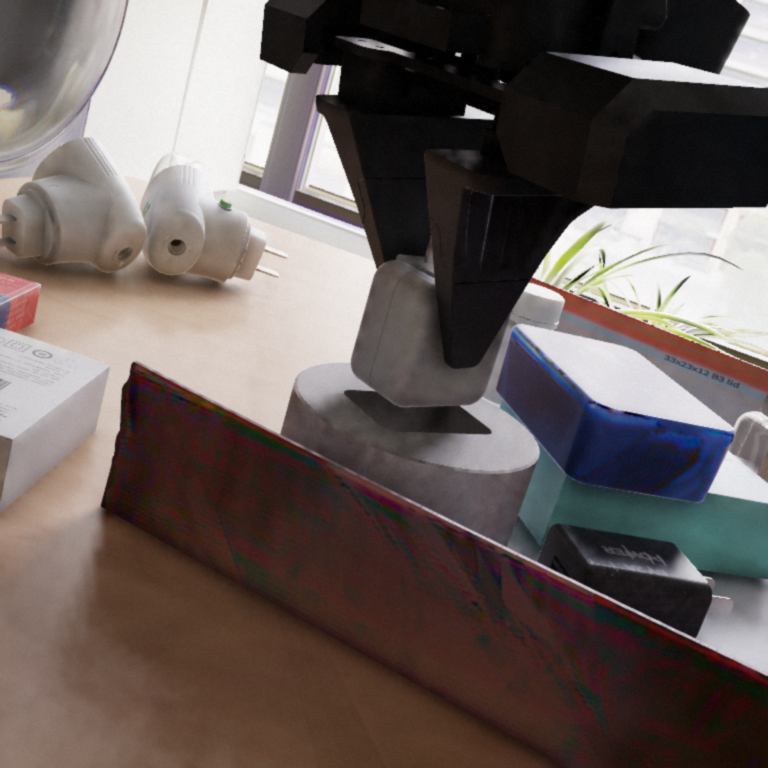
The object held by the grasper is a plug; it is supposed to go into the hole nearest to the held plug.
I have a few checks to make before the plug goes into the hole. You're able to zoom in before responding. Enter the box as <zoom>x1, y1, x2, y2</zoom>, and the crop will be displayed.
<zoom>300, 280, 560, 540</zoom>
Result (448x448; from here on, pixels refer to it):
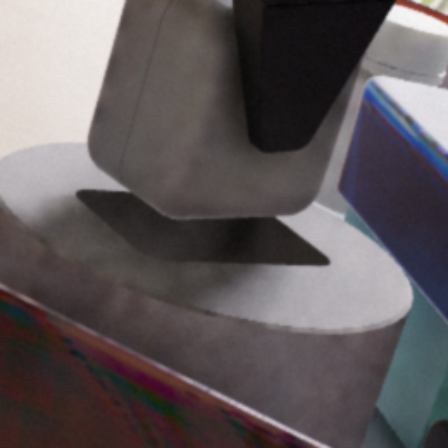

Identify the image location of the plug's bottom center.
(196, 194)

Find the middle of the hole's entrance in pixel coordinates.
(203, 227)

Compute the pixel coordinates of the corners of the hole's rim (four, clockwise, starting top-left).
(66, 187), (251, 198), (340, 267), (148, 260)

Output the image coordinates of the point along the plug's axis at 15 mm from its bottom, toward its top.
(217, 122)

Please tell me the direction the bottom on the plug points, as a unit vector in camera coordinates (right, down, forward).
[-0.27, 0.91, 0.32]

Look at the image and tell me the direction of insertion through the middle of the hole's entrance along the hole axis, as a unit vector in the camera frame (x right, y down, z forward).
[-0.27, 0.91, 0.31]

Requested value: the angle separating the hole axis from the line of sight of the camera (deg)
71 degrees

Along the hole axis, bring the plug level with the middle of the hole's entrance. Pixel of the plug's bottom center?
(191, 210)

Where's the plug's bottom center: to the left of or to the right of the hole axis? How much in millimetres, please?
left, 3.3 mm

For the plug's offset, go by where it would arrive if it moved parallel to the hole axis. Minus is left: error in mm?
-3.3 mm

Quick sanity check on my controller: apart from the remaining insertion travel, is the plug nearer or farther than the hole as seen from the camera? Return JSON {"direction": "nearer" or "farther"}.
{"direction": "farther"}

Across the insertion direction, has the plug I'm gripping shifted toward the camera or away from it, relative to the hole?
It has shifted away from the camera.

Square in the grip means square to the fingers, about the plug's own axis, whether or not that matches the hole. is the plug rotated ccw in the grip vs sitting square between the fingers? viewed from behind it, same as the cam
yes

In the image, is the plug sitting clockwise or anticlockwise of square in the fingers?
anticlockwise

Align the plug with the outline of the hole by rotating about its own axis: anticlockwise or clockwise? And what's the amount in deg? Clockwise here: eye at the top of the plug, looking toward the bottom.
clockwise, 7 degrees
